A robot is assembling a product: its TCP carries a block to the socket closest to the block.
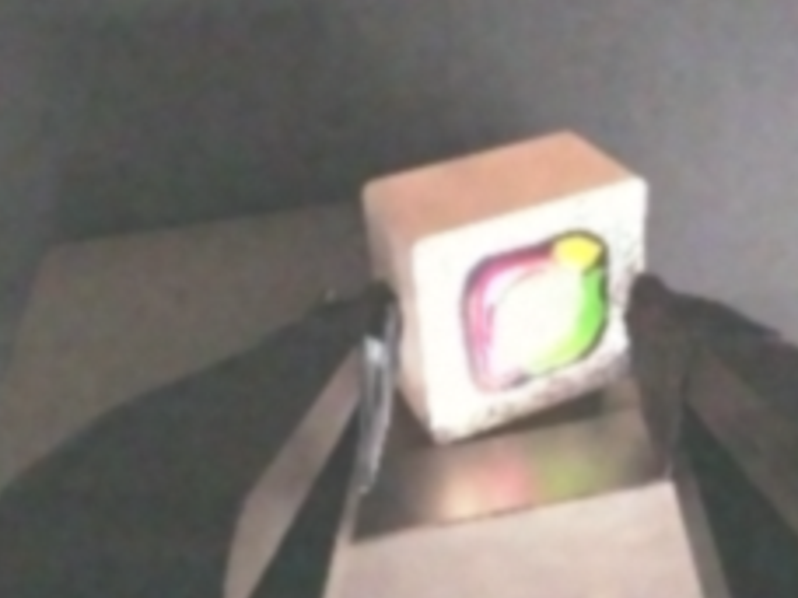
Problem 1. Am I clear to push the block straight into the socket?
No. Roll the block 14° clockwise, as seen from its back end. Then guide it straight in.
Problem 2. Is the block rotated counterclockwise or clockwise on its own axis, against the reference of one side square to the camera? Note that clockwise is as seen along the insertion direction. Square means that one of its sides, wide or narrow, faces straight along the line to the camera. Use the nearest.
Counterclockwise
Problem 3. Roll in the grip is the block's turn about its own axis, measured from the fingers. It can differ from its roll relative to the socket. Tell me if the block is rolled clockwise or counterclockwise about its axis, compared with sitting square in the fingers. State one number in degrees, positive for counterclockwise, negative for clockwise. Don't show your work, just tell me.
26
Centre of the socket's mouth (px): (510, 384)
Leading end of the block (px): (511, 374)
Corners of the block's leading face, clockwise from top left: (385, 374), (575, 312), (639, 374), (434, 449)
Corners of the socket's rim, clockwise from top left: (385, 362), (600, 325), (647, 408), (404, 454)
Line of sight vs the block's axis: 52°
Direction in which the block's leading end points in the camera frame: [0.05, 0.87, 0.49]
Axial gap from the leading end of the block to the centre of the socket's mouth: 0.0018 m
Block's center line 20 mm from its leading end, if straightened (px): (506, 273)
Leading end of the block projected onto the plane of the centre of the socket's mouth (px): (511, 382)
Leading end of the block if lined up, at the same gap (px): (510, 376)
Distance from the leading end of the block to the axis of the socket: 0.0005 m
